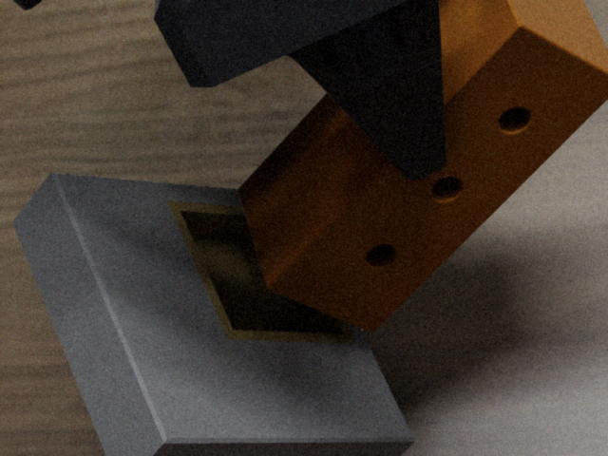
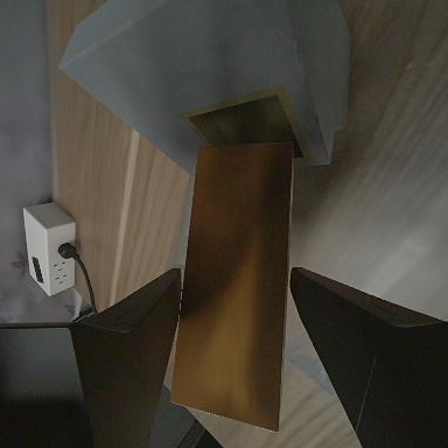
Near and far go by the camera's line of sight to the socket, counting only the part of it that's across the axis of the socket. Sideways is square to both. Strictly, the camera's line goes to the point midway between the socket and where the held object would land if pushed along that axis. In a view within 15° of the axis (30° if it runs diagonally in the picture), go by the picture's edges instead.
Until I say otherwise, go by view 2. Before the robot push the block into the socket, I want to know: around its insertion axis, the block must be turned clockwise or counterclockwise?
Counterclockwise
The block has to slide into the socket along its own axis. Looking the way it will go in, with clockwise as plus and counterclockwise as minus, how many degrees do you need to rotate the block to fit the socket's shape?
-15°
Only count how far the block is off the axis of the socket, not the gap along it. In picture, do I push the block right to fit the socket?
No
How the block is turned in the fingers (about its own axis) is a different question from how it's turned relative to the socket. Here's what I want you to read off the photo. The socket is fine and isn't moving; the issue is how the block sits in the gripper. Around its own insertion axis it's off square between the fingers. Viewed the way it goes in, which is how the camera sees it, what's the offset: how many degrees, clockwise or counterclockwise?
19 degrees counterclockwise
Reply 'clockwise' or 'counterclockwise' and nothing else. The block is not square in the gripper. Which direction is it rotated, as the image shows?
counterclockwise
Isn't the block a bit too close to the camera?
No
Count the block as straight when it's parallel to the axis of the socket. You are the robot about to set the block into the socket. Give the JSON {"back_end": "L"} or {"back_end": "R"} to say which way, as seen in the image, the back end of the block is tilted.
{"back_end": "R"}
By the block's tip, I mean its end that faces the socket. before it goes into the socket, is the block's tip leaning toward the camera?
yes
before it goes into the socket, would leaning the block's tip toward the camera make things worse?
yes
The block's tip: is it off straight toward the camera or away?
Toward, by 5°.
